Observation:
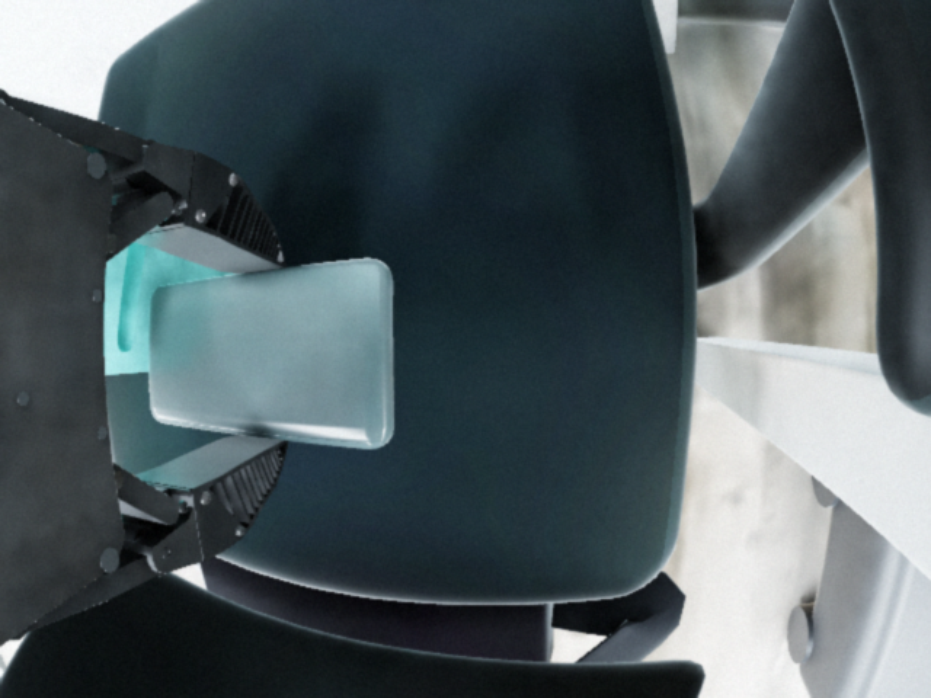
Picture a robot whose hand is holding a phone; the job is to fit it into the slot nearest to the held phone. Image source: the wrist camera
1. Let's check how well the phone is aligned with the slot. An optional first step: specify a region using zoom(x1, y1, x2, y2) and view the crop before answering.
zoom(0, 130, 490, 620)
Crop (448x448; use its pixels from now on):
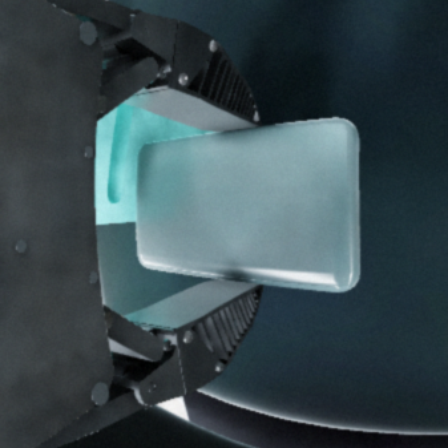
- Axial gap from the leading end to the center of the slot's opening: 7.7 mm
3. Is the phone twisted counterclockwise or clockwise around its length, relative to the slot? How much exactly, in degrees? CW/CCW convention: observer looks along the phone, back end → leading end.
2° clockwise
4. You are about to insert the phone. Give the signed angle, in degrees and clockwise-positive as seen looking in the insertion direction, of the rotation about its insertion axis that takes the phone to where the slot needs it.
-2°
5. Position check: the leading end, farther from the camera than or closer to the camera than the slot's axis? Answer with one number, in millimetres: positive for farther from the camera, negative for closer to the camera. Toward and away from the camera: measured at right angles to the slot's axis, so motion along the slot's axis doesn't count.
18.4
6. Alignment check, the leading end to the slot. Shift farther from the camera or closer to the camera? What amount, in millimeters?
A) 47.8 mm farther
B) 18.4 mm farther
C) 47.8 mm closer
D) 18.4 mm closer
D
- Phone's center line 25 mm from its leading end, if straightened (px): (166, 216)
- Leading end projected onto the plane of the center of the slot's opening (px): (131, 202)
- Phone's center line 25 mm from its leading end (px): (167, 205)
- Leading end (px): (139, 205)
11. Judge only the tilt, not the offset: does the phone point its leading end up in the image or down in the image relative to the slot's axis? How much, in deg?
12° down
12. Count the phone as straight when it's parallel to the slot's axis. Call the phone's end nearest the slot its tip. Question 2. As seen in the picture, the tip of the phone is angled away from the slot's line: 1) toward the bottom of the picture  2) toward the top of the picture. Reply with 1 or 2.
1
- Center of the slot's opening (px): (120, 140)
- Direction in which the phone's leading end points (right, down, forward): [-0.96, 0.01, 0.28]
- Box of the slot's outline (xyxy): [107, 76, 136, 203]
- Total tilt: 12°
